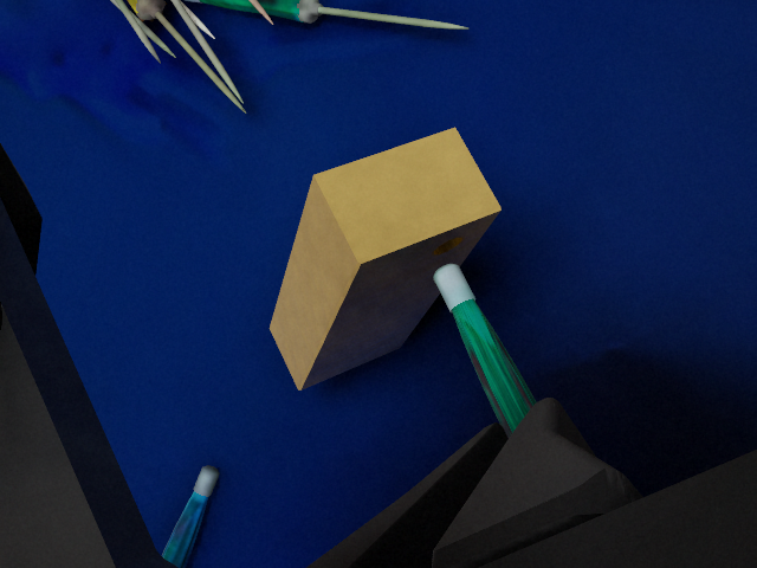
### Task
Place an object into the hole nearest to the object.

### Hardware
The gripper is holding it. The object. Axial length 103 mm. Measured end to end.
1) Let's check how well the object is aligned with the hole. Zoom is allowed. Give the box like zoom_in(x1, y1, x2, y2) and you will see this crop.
zoom_in(350, 220, 550, 420)
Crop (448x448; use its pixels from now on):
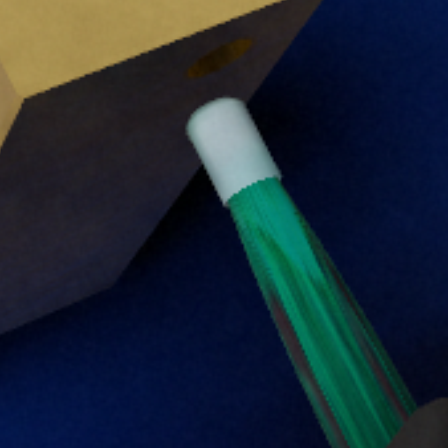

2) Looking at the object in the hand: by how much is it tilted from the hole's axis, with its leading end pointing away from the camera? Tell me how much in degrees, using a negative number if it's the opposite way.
2

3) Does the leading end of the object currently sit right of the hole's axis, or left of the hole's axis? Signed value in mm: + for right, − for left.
-2.7

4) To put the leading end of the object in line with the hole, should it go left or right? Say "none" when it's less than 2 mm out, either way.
Right

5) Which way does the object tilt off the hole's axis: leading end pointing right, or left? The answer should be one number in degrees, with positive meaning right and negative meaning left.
1

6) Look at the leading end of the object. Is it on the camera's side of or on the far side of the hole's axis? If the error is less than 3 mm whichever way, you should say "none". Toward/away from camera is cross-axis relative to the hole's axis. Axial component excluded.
Camera's side

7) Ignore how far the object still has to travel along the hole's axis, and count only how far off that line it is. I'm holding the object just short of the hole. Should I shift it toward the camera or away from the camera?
I should shift it away from the camera.

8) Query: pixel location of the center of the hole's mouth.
(219, 58)

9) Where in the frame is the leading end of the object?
(209, 106)

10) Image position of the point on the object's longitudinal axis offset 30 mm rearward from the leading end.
(373, 426)

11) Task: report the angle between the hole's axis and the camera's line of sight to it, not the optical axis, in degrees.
75°

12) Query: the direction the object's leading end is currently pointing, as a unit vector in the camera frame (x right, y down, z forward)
[-0.42, -0.86, 0.29]

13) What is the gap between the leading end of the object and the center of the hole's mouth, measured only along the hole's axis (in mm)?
5.9 mm

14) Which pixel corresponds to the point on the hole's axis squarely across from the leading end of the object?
(249, 114)

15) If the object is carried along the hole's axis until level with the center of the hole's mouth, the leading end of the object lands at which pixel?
(177, 47)
